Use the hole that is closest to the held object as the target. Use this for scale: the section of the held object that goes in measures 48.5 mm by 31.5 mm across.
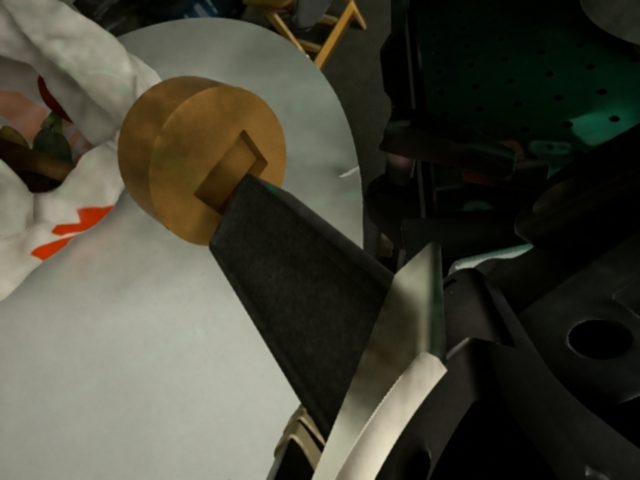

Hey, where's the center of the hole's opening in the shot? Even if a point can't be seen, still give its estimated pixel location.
[235, 177]

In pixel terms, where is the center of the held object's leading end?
[248, 217]

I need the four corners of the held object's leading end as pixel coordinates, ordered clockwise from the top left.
[243, 172], [286, 192], [252, 251], [207, 243]

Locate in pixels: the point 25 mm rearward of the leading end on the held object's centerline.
[269, 239]

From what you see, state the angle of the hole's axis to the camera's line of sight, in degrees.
44

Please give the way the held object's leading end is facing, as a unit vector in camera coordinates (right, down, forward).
[-0.61, -0.53, 0.59]

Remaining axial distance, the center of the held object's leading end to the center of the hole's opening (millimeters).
31.1 mm

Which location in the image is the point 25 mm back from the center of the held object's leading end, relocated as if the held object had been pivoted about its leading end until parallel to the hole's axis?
[280, 235]

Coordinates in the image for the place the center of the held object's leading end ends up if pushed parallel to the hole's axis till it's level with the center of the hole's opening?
[215, 197]

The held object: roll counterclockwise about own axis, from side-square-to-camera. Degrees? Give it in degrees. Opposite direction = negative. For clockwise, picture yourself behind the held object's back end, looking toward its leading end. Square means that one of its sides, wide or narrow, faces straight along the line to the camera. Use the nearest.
26

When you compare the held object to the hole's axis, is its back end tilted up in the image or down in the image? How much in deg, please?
10° down

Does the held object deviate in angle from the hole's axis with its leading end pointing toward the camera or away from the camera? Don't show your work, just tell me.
away

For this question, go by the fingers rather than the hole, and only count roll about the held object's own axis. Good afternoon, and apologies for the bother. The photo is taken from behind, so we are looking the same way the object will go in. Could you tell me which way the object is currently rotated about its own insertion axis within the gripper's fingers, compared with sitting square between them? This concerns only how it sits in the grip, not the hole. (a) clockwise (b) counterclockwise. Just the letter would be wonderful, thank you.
b

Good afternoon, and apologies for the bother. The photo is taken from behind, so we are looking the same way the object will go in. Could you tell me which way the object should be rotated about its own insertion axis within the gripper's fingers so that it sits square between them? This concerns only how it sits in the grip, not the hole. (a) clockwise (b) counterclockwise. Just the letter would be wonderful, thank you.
a

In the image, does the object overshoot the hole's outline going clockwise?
No.

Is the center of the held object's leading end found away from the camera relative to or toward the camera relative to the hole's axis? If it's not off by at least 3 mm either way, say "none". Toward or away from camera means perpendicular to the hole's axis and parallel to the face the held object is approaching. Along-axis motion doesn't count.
toward

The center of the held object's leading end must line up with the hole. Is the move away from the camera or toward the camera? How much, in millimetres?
6.3 mm away
